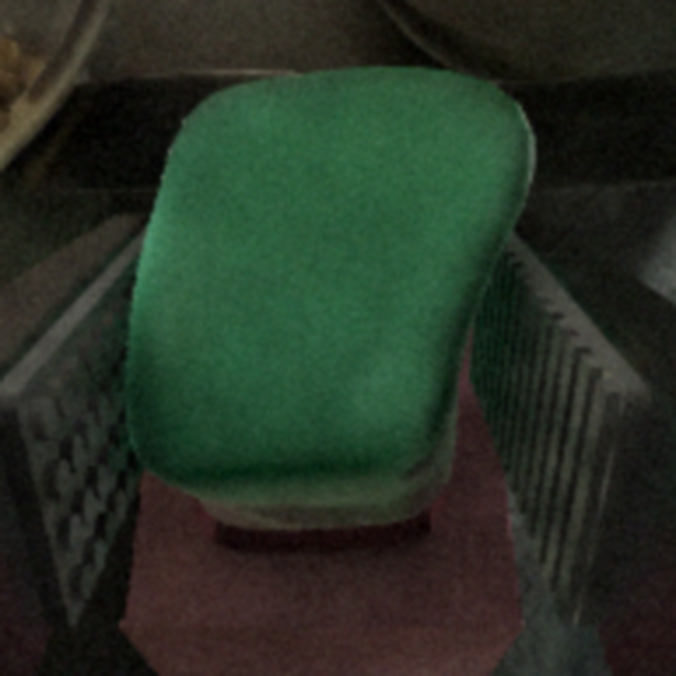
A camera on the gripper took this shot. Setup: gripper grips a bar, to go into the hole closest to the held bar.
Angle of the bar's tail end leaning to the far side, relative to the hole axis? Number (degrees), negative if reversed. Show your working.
If it were straight, the bar would be seen about 37° from end-on
It's seen about 13° from end-on
Its tail end leans 37 - 13 = 24° to the near side, so its lower end points to the far side
So: -24

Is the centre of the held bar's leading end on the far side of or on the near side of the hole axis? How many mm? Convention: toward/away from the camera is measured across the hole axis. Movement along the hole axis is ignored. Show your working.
Lower end at (325, 376), hole at (323, 420)
Gap along the axis ≈ 18.6 mm
Pushed straight in, it lands at (326, 440)
Its miss has a component of 20.0 px to the near side
Scale that way ≈ 4.81 px/mm
Offset = 20.0 / 4.81 = 4.2 mm
So: Near side, 4.2 mm

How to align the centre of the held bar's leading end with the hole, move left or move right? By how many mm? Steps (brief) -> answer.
Lower end at (325, 376), hole at (323, 420)
Gap along the axis ≈ 18.6 mm
Pushed straight in, it lands at (326, 440)
Its miss has a component of 2.4 px right
Scale that way ≈ 5.69 px/mm
Offset = 2.4 / 5.69 = 0.4 mm
So: Left, 0.4 mm

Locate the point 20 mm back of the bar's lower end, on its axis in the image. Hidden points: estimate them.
(324, 340)

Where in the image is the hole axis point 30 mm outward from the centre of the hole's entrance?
(321, 304)

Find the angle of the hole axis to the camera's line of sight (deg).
33 degrees

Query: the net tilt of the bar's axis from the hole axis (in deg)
24 degrees
